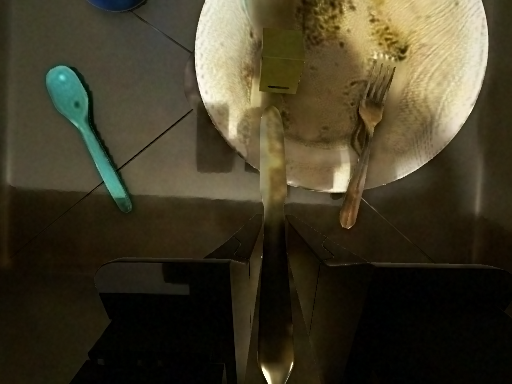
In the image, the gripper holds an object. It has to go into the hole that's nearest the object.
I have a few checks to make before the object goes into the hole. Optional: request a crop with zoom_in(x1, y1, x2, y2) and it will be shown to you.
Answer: zoom_in(180, 60, 310, 190)
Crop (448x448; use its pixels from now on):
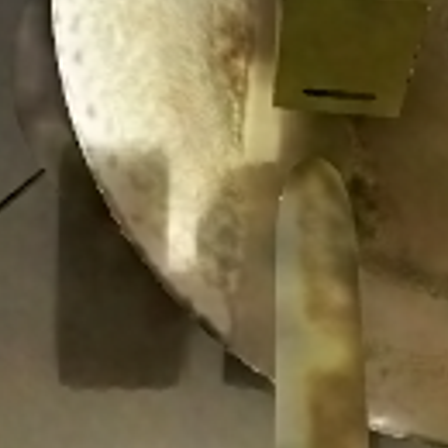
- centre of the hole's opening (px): (339, 94)
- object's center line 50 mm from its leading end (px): (316, 334)
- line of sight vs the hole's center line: 36°
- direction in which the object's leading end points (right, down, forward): [0.03, -0.91, 0.41]
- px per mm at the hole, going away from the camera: 3.7
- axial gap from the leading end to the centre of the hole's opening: 23.8 mm
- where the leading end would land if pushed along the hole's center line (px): (314, 90)
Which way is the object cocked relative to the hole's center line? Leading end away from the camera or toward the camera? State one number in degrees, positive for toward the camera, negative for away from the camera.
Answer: 0
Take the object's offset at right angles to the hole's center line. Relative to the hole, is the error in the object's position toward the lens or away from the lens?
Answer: Toward the lens
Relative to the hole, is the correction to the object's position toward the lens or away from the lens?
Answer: Away from the lens
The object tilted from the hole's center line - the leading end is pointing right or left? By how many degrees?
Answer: 0°
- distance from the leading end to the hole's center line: 6.6 mm
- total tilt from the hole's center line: 0°
